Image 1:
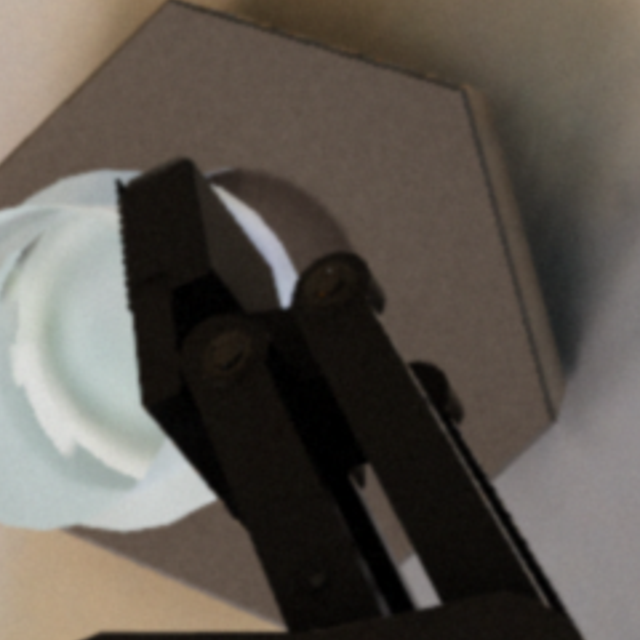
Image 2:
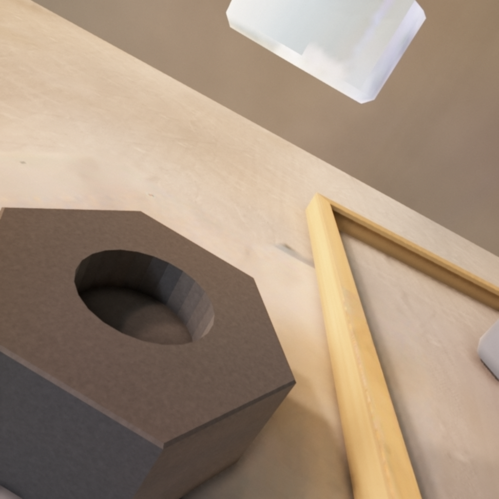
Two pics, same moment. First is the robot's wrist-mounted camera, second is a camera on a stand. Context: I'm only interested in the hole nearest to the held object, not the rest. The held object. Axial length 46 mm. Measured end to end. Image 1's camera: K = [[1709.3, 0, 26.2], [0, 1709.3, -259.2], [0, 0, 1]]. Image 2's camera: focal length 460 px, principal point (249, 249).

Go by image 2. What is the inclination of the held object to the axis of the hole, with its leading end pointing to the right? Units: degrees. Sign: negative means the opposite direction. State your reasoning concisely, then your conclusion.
Leading end at (297, 65)
10 mm back along its center line: (320, 22)
If it were straight, that would be at (320, 21)
The difference has a component of 0.4 px to the right
At about 4.62 px/mm, that's 0.4 / 4.62 = 0.1 mm
Its back end leans asin(0.1 / 10) = 1° that way, so its leading end points to the left
Answer: -1
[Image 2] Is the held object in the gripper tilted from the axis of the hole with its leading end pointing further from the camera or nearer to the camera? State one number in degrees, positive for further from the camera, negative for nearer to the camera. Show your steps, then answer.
If it were straight, the held object would be seen about 87° from end-on
It's seen about 90° from end-on
Its back end leans 90 - 87 = 3° further from the camera, so its leading end points nearer to the camera
Answer: -3
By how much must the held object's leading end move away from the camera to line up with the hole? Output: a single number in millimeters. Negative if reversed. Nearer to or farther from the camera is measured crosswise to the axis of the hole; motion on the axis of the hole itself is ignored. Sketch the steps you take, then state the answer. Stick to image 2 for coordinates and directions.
Image 2: leading end at (297, 65), hole at (148, 292)
Image 1: leading end at (163, 334), hole at (238, 304)
Let g be the gap along the axis, d the offset away from image 2's camera, and s the offset to the right in image 2
s ≈ 7.5 mm
In image 2 it looks 59.7 mm out along the axis: 0.82 g + 0.57 d - 0.02 s = 59.7
In image 1 it looks -0.5 mm across the axis (down is positive): -0.89 d - 0.45 s = -0.5
Solving: g = 75.2 mm, d = -3.2 mm
Answer: 3.2
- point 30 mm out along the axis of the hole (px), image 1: (194, 324)
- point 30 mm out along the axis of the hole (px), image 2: (189, 209)
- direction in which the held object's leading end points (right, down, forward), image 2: [-0.47, 0.80, 0.37]
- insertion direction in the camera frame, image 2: [-0.46, 0.79, 0.41]
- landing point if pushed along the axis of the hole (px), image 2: (169, 309)
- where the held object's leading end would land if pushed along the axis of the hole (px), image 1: (281, 281)
